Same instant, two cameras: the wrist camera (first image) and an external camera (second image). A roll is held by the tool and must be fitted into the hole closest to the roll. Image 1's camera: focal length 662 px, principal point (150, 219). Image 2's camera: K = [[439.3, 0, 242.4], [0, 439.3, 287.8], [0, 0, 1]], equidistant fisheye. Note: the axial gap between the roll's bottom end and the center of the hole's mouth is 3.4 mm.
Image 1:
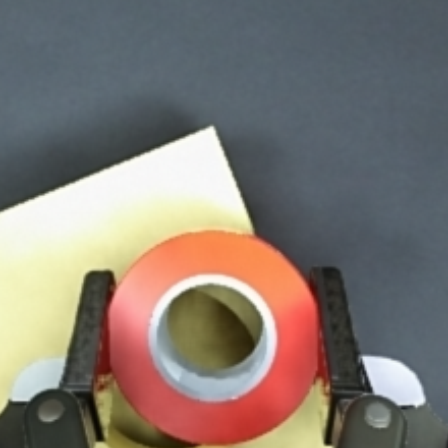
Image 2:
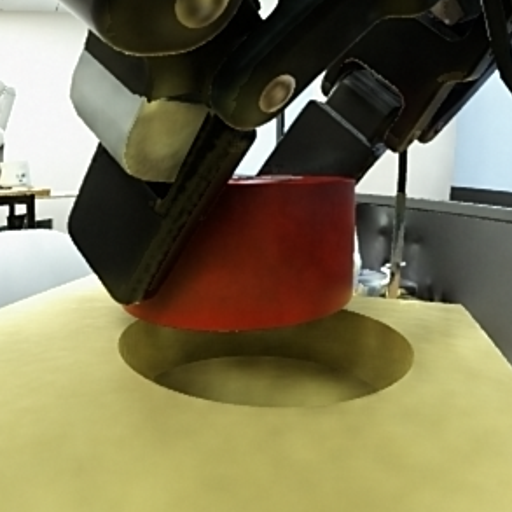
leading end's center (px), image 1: (214, 321)
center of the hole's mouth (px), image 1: (168, 378)
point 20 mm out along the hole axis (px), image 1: (164, 400)
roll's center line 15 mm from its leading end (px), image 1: (212, 331)
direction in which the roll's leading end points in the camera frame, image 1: [0.13, -0.01, 0.99]
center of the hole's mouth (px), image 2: (266, 336)
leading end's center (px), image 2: (236, 289)
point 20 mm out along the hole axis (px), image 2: (271, 224)
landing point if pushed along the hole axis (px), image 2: (235, 304)
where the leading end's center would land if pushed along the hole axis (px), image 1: (214, 319)

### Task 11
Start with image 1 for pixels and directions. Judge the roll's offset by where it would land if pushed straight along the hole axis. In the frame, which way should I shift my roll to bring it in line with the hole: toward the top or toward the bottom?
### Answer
bottom

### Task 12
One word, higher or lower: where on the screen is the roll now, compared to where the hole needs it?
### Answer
higher

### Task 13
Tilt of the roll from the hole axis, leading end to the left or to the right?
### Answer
right

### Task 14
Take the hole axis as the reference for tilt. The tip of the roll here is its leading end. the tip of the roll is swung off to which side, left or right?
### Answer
right

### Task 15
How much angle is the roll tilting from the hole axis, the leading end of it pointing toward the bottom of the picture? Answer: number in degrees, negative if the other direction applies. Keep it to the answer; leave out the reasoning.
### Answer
1

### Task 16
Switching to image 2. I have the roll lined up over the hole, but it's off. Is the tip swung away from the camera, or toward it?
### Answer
Away from the camera.

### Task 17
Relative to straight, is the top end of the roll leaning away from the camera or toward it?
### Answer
It leans 2 degrees toward the camera.

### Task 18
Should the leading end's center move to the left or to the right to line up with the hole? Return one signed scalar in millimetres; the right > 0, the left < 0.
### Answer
6.4

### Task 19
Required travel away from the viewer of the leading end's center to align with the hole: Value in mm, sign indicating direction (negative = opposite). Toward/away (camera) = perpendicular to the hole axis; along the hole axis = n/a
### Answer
-20.3

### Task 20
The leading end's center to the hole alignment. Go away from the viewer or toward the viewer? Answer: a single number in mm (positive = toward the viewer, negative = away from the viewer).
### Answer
20.3

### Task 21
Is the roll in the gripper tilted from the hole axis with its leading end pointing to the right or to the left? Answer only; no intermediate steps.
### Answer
right
